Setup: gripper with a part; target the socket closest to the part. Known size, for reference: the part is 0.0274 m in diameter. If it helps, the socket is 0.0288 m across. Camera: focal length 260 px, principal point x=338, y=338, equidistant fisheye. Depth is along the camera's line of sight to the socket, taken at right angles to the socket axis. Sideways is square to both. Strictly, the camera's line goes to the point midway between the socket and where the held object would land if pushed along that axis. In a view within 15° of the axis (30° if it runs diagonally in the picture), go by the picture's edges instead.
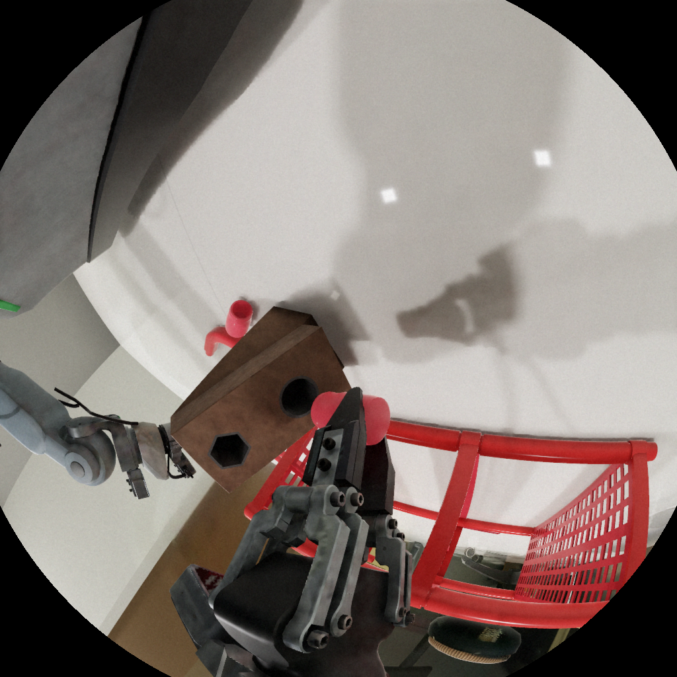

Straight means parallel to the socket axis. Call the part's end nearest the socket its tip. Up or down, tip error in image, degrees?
Down 13°

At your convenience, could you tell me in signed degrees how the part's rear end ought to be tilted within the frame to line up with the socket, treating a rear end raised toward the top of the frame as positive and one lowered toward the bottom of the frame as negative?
-13°

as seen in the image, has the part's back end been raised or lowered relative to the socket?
it's been raised.

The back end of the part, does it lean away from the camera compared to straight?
Yes

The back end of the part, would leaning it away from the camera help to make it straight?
No

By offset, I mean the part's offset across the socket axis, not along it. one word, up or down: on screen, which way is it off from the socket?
up
